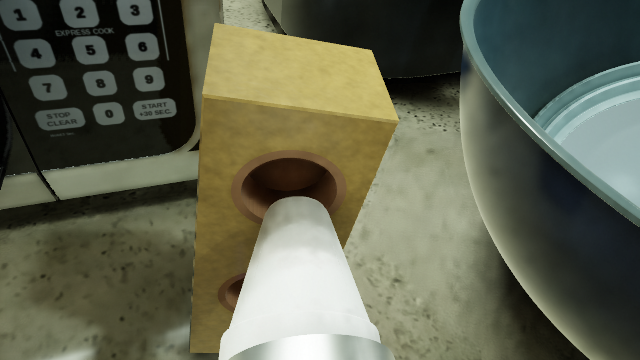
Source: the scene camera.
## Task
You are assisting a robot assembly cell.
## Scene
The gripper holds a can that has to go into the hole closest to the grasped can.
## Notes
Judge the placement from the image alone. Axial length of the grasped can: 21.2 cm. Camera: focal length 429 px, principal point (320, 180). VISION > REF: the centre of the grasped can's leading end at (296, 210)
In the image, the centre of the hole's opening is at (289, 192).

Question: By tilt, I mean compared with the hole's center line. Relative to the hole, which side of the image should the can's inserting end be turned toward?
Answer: Left
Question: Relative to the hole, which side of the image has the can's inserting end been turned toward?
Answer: Right
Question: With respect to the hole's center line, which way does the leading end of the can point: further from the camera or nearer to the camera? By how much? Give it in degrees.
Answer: nearer, 3°
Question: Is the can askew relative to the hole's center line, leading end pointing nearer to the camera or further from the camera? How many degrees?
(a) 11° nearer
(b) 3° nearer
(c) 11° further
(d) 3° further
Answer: b
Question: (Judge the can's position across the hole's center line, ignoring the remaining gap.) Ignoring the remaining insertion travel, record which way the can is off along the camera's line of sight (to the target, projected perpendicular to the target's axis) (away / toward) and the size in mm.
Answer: Away, 3.7 mm
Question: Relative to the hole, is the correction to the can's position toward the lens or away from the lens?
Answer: Toward the lens
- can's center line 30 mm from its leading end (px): (301, 307)
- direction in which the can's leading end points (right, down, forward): [-0.07, -0.73, 0.68]
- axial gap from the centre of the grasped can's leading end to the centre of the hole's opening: 3.6 mm
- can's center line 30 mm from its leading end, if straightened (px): (304, 303)
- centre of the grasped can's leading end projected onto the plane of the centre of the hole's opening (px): (295, 201)
